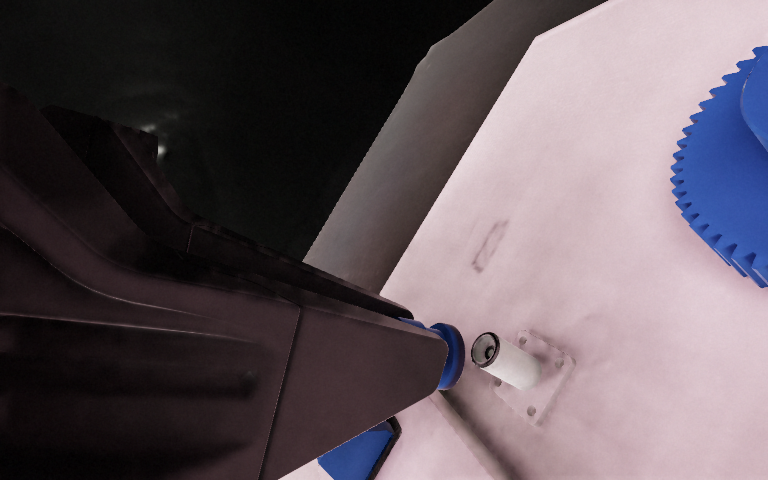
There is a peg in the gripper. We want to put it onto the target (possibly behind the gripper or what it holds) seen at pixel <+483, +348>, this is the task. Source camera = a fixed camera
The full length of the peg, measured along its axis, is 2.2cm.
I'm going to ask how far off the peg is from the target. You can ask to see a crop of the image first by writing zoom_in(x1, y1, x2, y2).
zoom_in(390, 280, 530, 420)
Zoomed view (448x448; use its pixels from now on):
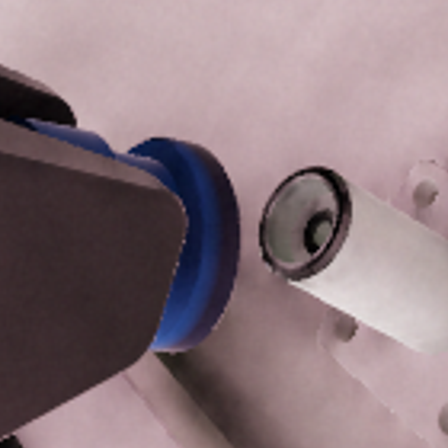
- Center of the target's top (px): [299, 219]
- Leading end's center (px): [182, 245]
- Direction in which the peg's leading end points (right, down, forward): [0.89, 0.25, 0.38]
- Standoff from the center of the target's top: 5.3 mm
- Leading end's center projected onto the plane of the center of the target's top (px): [235, 273]
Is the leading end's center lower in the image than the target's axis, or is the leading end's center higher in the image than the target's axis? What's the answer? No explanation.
Lower
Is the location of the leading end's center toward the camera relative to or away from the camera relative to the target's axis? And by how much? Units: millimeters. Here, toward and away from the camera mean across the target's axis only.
Away, 3.6 mm
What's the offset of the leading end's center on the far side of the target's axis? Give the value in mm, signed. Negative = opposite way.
3.6
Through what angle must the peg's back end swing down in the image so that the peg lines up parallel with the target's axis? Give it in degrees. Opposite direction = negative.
-15
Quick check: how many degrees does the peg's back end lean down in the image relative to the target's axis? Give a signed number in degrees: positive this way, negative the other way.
15
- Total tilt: 15°
